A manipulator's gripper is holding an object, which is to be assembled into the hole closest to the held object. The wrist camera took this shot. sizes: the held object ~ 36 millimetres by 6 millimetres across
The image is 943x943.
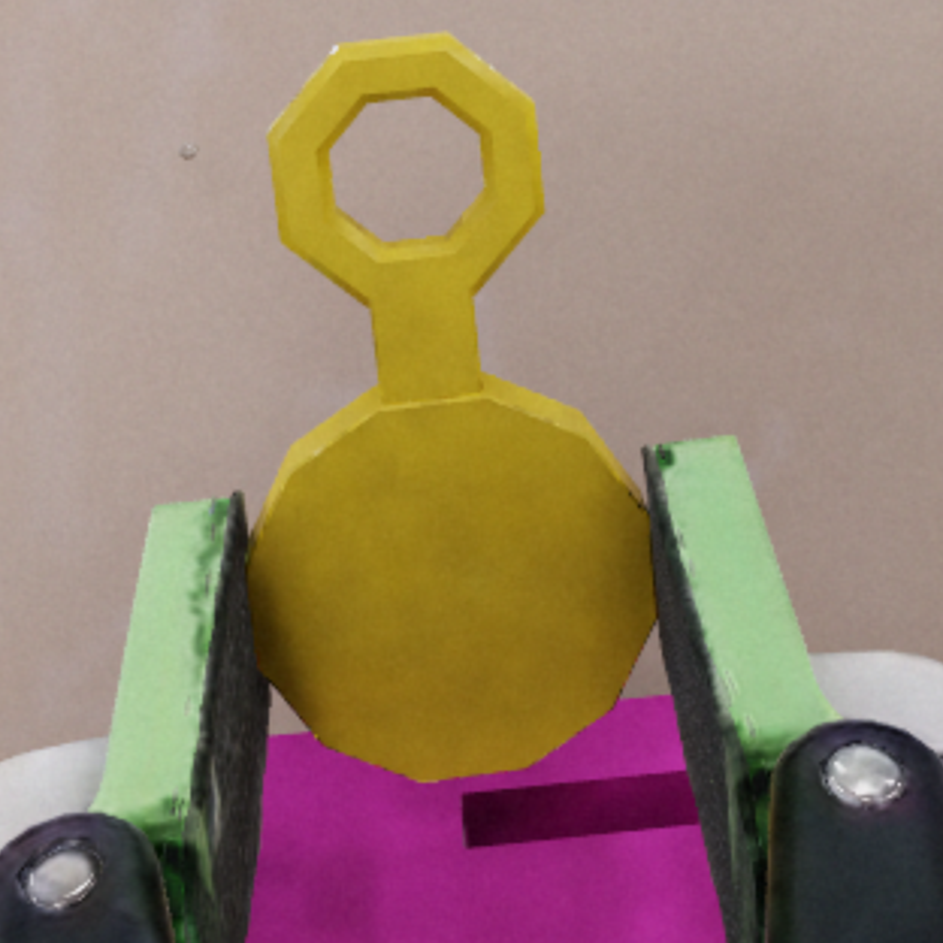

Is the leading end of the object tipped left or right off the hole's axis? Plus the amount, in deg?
right, 1°
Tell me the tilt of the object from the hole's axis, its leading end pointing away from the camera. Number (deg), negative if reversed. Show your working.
Leading end at [472, 758]
50 mm back along its center line: [414, 236]
If it were straight, that would be at [421, 277]
The difference has a component of 49.8 px farther from the camera
At about 5.56 px/mm, that's 49.8 / 5.56 = 9.0 mm
Its back end leans asin(9.0 / 50) = 10° that way, so its leading end points closer to the camera
=> -10
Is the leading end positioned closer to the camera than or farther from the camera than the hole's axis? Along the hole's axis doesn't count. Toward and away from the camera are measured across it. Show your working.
Leading end at [472, 758], hole at [656, 800]
Gap along the axis ≈ 7.9 mm
Pushed straight in, it lands at [479, 825]
Its miss has a component of 11.4 px closer to the camera
Scale that way ≈ 8.25 px/mm
Offset = 11.4 / 8.25 = 1.4 mm
=> closer
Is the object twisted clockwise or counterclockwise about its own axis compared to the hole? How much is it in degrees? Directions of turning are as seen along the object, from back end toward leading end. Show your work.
Across its leading end, its midline runs from [392, 769] to [552, 748]
Matched to the hole, that would run from [392, 767] to [552, 749]
So it's rolled about 2° counterclockwise
=> counterclockwise, 2°
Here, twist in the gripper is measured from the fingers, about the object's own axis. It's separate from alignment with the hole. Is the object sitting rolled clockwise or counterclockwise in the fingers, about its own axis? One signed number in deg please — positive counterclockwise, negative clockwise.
+1
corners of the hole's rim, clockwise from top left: [460, 793], [840, 753], [858, 807], [463, 849]
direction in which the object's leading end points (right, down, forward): [0.10, 0.98, 0.17]
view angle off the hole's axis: 45°
